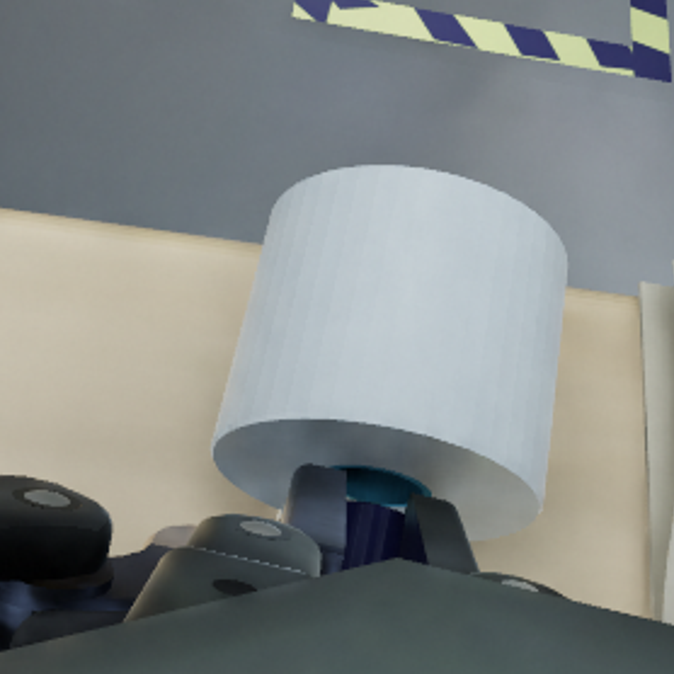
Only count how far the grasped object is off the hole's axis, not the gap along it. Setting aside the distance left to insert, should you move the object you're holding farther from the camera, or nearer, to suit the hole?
Farther
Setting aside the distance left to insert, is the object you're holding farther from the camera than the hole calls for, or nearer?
Nearer
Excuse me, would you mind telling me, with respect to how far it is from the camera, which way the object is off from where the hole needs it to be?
Too near the camera
